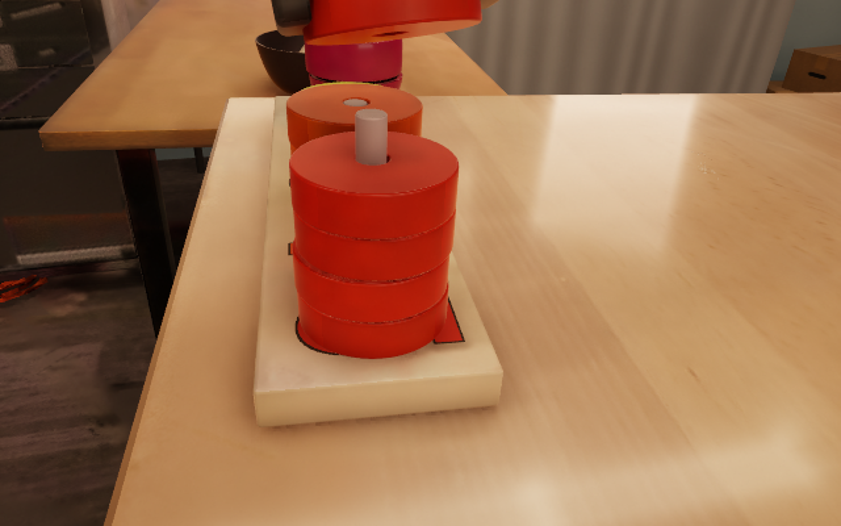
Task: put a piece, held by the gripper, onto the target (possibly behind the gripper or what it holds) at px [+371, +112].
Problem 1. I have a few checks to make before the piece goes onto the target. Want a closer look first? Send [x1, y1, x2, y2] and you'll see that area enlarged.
[280, 0, 590, 310]
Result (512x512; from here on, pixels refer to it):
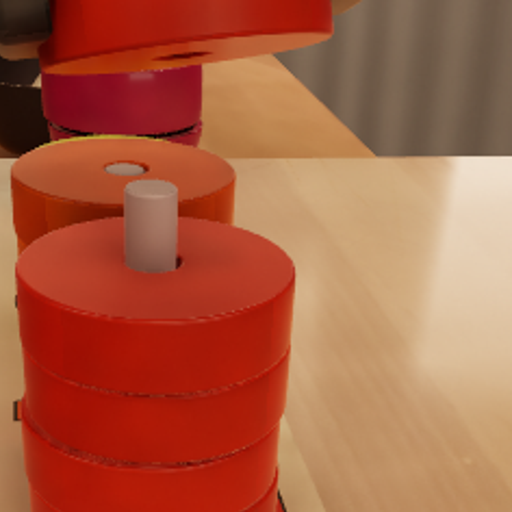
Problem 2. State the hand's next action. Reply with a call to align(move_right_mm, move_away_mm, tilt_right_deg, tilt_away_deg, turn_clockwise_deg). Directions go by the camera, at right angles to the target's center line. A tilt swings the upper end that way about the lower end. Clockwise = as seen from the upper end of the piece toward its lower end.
align(-4.5, -7.4, 8, -16, 0)
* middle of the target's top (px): [150, 186]
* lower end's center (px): [187, 55]
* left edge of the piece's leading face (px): [41, 73]
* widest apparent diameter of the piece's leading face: 294 px
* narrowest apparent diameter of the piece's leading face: 24 px
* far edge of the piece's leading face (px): [190, 65]
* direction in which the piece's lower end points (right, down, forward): [0.12, 0.96, 0.27]
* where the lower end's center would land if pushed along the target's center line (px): [185, 169]
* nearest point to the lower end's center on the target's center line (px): [151, 67]
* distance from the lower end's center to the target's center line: 8.7 mm
